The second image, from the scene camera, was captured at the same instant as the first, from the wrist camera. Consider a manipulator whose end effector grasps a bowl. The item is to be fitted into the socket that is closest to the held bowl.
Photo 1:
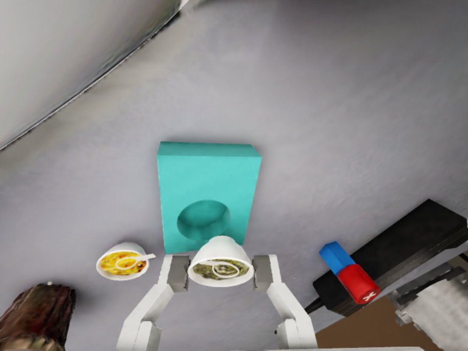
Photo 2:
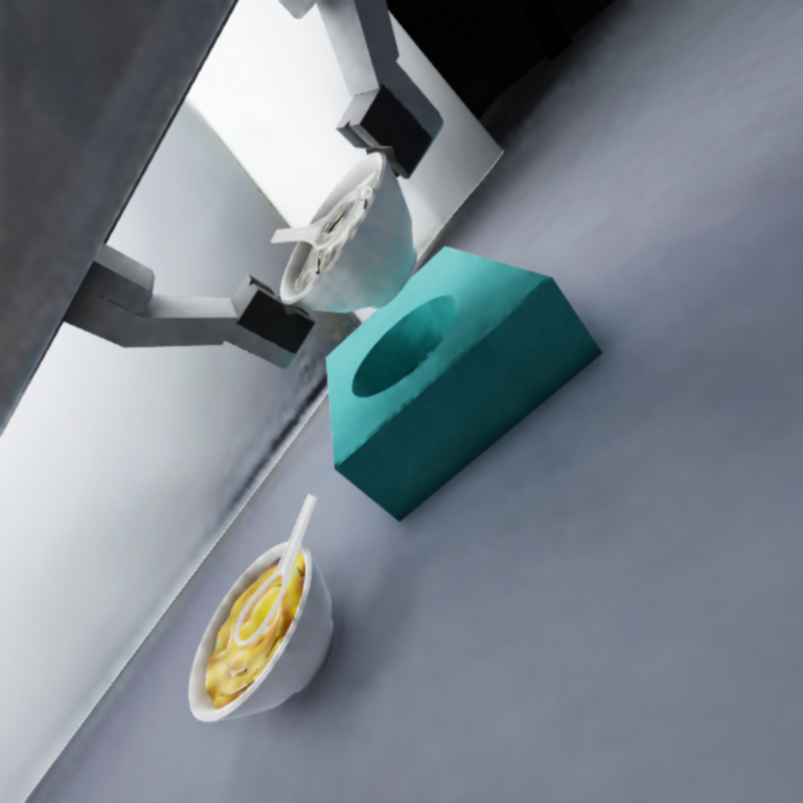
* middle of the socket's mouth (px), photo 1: x=205, y=221
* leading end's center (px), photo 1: x=222, y=243
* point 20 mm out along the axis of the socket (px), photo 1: x=208, y=241
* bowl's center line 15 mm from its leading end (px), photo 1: x=221, y=263
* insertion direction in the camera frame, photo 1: [-0.24, -0.49, 0.84]
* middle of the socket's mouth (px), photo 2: x=402, y=344
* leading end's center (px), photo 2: x=392, y=278
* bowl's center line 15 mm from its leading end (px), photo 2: x=348, y=244
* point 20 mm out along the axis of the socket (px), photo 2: x=357, y=296
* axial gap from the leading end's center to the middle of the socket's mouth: 0.018 m
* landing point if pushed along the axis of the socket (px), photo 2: x=433, y=325
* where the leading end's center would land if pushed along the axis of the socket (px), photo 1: x=217, y=225
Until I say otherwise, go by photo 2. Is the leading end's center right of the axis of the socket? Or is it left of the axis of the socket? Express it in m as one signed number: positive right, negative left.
0.011
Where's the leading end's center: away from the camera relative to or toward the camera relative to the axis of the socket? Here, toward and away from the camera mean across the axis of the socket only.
toward
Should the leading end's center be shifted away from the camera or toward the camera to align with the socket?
away
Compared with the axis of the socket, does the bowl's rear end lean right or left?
left
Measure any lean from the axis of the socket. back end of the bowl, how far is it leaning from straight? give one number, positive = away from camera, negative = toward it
-10°
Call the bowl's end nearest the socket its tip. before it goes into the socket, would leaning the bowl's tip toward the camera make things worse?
no
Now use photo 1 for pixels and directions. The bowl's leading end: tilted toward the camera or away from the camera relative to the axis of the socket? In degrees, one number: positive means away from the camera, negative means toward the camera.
-8
